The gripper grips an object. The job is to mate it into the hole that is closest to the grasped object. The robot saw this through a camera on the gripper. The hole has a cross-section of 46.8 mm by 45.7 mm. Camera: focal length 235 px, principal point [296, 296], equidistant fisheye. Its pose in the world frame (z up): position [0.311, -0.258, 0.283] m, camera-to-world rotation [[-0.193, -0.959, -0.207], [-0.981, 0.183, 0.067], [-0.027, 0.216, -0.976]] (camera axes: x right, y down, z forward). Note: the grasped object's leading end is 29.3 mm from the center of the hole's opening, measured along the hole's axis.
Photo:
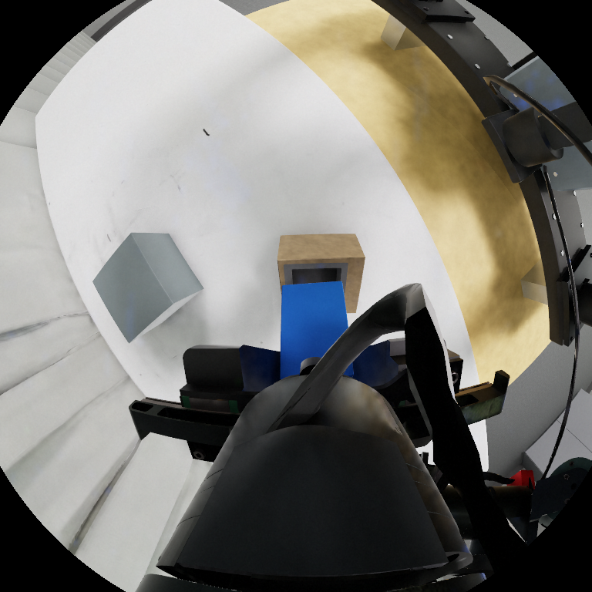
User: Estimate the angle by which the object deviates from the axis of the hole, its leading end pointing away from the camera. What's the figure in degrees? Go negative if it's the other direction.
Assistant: -14
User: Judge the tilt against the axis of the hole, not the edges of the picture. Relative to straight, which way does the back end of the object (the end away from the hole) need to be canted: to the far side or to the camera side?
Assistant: Camera side
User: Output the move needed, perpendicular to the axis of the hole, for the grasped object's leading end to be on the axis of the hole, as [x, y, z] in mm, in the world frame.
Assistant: [-12.3, -1.7, -6.9]
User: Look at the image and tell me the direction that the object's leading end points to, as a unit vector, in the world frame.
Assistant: [0.69, -0.11, -0.72]
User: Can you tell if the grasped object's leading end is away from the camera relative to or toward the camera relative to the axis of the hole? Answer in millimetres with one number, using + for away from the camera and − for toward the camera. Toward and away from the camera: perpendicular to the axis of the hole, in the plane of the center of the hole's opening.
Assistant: -13.9
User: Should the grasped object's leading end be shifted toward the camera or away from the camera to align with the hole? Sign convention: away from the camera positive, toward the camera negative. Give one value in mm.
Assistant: 13.9
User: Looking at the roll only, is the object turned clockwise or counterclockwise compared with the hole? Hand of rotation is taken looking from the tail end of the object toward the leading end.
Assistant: Counterclockwise
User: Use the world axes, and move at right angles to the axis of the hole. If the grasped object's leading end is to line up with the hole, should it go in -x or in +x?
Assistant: -x
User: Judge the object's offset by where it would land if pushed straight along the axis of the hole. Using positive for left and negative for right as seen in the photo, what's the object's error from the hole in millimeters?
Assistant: +2.7 mm
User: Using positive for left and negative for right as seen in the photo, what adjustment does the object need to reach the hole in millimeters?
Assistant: -2.7 mm
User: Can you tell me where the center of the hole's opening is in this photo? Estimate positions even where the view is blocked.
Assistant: [315, 288]
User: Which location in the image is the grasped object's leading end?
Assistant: [313, 299]
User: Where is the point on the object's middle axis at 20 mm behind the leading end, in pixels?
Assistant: [314, 321]
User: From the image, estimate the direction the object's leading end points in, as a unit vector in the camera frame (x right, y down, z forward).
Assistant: [-0.01, -0.83, 0.55]
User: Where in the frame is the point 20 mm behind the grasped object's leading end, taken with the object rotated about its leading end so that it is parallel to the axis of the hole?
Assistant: [314, 317]
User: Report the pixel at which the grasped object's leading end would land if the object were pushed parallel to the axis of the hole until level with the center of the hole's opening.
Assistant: [312, 277]
